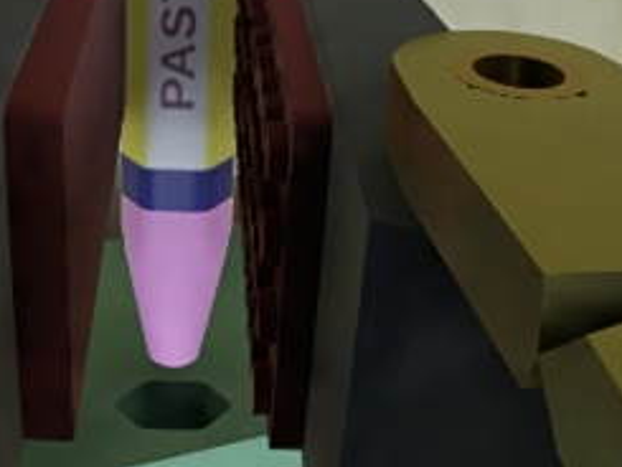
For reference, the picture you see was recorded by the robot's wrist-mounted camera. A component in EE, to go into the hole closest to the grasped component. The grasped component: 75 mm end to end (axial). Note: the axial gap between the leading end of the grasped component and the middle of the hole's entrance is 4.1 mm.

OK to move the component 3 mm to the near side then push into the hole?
No. Tilt the component's back end 4° to the far side, pivoting on its leading end. Then make that move, and guide it straight in.
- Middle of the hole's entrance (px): (173, 404)
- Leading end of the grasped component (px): (173, 358)
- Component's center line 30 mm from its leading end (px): (179, 93)
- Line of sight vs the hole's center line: 62°
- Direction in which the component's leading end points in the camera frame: [-0.01, 0.95, 0.31]
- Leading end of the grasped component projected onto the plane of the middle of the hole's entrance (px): (173, 391)
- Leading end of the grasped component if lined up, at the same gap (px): (173, 371)
